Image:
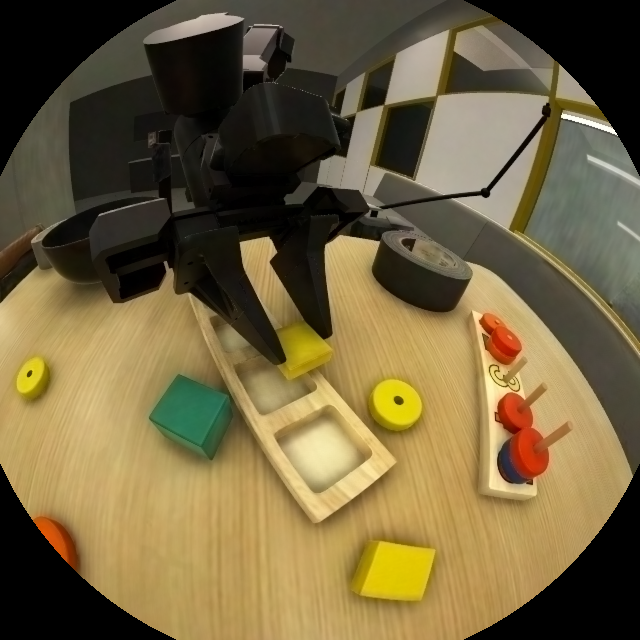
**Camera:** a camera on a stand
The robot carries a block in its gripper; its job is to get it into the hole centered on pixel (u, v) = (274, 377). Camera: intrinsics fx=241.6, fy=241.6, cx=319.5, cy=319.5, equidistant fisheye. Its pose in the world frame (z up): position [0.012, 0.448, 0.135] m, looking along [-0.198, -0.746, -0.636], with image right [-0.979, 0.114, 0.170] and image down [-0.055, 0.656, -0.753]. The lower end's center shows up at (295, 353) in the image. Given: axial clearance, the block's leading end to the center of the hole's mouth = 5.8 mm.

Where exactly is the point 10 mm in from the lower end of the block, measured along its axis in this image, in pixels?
(297, 342)

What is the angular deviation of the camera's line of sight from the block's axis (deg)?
42

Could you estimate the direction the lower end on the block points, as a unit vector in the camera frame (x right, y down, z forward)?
[-0.18, 0.76, 0.63]

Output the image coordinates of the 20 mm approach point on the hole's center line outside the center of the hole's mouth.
(276, 356)

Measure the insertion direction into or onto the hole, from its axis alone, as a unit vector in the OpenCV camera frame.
[-0.17, 0.75, 0.64]

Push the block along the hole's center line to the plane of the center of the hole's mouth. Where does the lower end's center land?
(294, 359)

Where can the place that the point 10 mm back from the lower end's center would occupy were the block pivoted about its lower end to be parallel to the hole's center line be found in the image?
(297, 342)

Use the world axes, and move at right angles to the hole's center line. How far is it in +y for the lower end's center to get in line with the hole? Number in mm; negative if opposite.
14.9

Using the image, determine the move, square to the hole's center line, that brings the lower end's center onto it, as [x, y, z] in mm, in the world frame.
[12.9, 14.9, 0.0]

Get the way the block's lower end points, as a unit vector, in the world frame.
[0.01, 0.01, -1.00]

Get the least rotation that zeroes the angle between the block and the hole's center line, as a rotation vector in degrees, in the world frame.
[0, 1, 0]

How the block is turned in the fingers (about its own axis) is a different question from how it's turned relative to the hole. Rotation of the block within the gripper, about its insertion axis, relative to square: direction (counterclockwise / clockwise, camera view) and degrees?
clockwise, 6°

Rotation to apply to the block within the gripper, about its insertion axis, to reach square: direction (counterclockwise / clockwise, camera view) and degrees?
counterclockwise, 6°

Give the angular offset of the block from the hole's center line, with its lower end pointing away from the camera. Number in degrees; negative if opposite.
0

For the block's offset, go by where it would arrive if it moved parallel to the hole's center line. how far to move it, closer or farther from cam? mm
closer, 16.1 mm

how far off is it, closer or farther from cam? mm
farther, 16.1 mm

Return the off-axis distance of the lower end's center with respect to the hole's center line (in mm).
19.7
